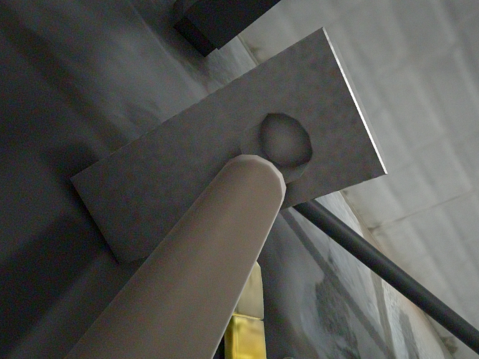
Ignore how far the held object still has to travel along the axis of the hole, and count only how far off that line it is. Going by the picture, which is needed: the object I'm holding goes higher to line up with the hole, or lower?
higher
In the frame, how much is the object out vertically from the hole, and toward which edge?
13 mm, toward the bottom edge
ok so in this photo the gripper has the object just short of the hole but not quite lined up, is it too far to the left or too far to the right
too far to the left
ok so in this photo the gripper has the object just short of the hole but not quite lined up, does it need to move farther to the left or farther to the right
farther to the right
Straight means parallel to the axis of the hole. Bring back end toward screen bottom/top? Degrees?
Toward screen top, 14°
